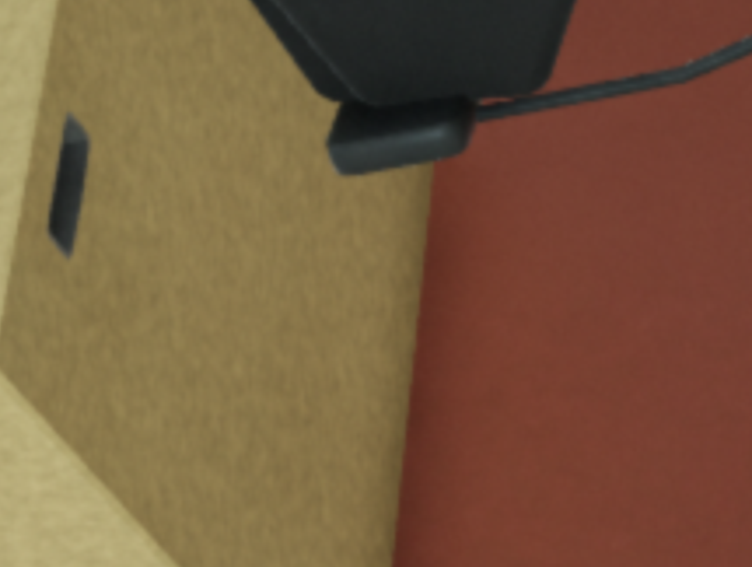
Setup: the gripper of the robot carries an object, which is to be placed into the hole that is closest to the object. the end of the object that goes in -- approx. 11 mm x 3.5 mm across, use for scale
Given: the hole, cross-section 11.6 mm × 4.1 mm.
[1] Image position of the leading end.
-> [339, 129]
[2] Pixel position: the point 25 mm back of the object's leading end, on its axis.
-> [654, 66]
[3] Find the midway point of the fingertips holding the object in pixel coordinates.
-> [435, 93]
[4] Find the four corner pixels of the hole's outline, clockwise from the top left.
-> [67, 113], [90, 142], [71, 258], [47, 230]
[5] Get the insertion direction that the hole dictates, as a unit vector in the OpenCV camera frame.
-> [-0.84, 0.16, 0.52]
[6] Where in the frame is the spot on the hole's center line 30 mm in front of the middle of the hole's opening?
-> [412, 118]
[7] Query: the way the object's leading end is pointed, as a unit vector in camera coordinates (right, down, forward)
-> [-0.87, 0.17, 0.47]
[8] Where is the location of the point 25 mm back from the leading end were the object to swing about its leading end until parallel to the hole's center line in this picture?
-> [649, 68]
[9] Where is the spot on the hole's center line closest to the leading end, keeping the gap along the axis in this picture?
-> [340, 132]
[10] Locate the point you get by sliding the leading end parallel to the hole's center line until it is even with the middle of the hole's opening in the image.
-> [68, 182]
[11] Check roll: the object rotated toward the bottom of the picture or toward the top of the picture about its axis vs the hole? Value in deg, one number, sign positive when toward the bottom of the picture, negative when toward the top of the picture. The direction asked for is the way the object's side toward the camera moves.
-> -22
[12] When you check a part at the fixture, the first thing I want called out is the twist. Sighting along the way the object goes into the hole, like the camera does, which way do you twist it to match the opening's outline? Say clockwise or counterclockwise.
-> counterclockwise
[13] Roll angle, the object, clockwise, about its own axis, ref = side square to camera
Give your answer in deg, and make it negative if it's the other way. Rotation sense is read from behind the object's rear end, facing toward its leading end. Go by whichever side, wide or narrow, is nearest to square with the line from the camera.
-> -28
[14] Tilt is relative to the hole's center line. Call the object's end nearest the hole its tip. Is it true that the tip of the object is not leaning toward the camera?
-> No
